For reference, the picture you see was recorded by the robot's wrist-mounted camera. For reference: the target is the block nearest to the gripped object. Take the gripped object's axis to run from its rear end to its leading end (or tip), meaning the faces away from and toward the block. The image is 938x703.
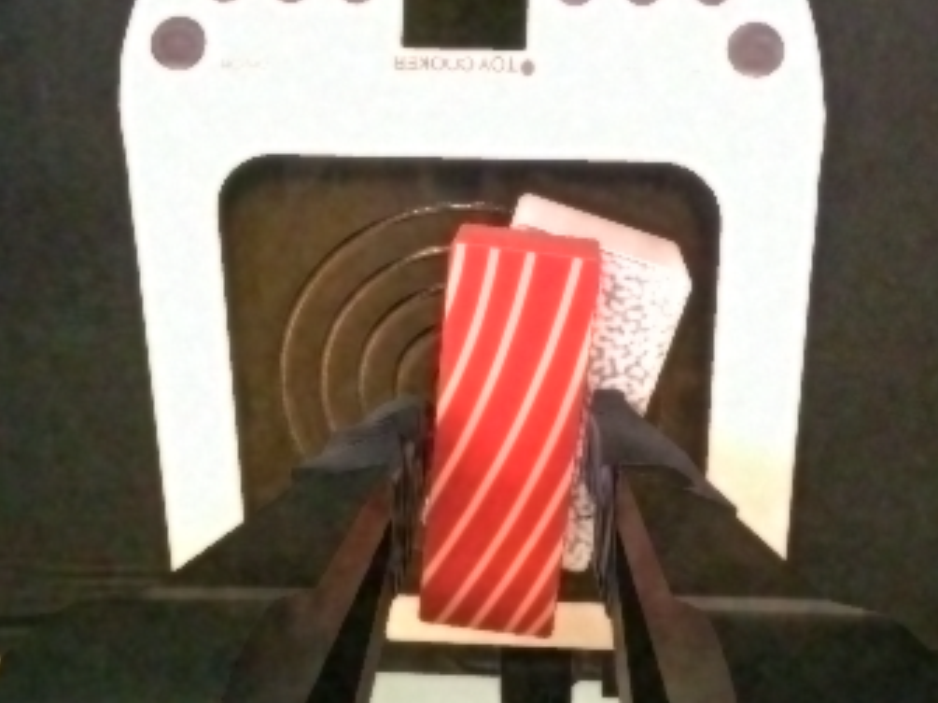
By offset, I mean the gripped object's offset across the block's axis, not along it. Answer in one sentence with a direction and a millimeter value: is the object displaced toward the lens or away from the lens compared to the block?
It is displaced 3.3 mm toward the lens.
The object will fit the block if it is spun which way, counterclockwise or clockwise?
clockwise
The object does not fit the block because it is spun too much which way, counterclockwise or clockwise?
counterclockwise
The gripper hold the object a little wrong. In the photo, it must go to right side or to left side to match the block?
Right side
